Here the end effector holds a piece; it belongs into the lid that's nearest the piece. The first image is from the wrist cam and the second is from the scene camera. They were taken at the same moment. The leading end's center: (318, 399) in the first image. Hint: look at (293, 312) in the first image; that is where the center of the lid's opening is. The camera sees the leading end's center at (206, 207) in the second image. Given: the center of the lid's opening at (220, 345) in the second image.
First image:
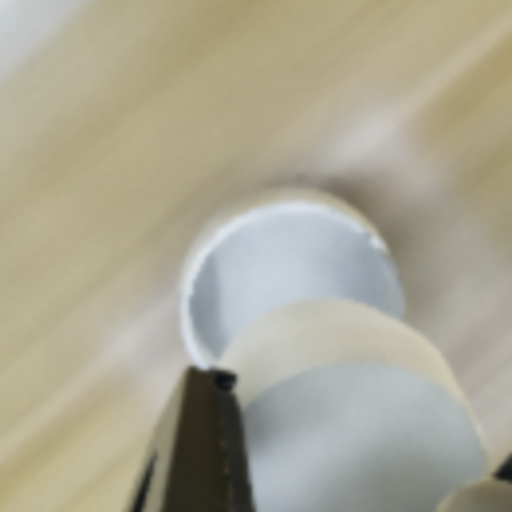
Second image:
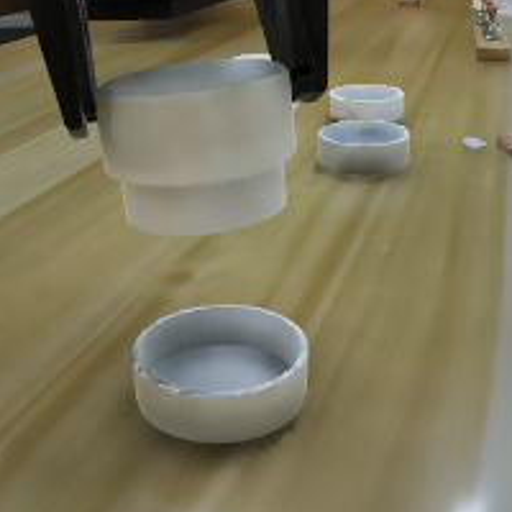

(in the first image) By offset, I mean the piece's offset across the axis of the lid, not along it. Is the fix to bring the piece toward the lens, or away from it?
Toward the lens, 3 mm.
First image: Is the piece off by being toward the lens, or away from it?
Away from the lens, 3 mm.
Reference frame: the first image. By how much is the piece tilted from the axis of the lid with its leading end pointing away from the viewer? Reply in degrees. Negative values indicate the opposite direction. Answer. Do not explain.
-5
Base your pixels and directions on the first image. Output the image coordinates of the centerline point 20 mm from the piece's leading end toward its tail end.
(342, 475)
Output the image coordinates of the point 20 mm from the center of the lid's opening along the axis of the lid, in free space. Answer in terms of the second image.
(217, 250)
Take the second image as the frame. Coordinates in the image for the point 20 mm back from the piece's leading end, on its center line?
(193, 97)
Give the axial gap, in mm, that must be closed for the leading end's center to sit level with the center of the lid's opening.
28 mm
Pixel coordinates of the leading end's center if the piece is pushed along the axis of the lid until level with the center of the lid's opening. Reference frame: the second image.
(211, 340)
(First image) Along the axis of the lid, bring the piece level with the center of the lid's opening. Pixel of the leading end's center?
(297, 329)
